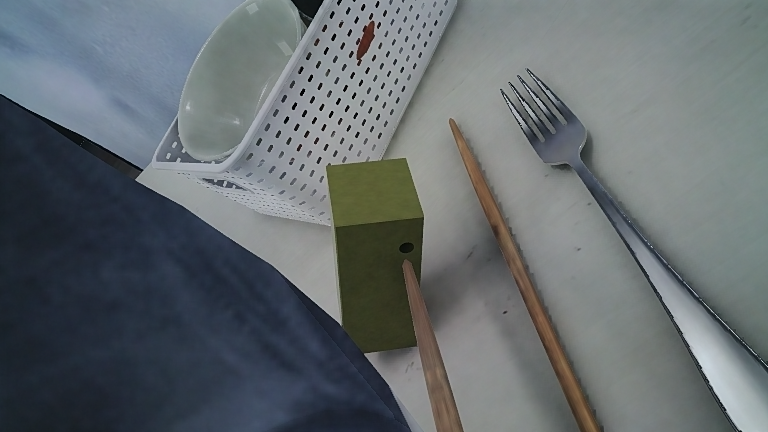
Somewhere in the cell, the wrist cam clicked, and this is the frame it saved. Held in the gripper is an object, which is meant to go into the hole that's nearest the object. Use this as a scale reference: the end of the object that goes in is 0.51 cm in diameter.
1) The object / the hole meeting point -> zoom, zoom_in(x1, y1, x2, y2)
zoom_in(350, 210, 460, 320)
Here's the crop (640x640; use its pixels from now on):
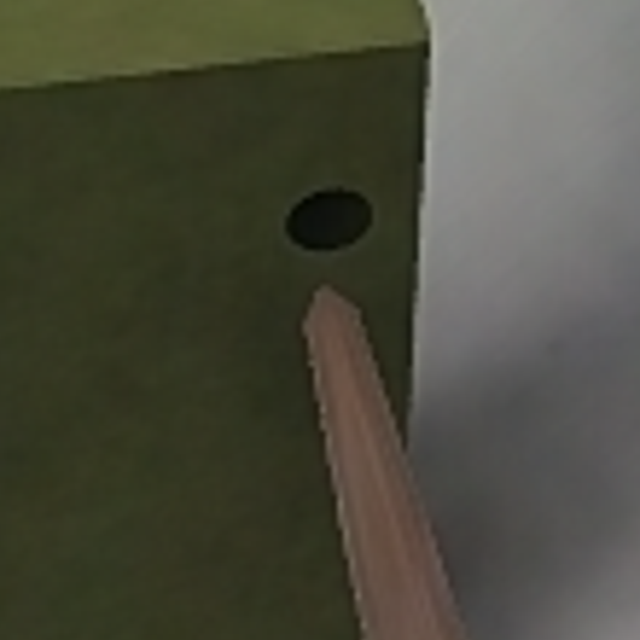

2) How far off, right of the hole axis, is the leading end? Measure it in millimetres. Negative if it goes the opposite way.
-1.6

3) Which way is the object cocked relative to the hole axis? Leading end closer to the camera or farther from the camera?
Farther

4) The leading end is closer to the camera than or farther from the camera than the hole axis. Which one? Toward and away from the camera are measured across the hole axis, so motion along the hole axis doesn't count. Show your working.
Leading end at [325, 295], hole at [329, 220]
Gap along the axis ≈ 5.0 mm
Pushed straight in, it lands at [311, 243]
Its miss has a component of 17.6 px farther from the camera
Scale that way ≈ 9.92 px/mm
Offset = 17.6 / 9.92 = 1.8 mm
Final answer: Farther
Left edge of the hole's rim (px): [286, 231]
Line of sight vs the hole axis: 47°
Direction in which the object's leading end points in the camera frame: [-0.11, -0.50, 0.86]
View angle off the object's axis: 35°
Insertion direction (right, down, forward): [-0.16, -0.66, 0.73]
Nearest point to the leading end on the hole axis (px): [343, 272]
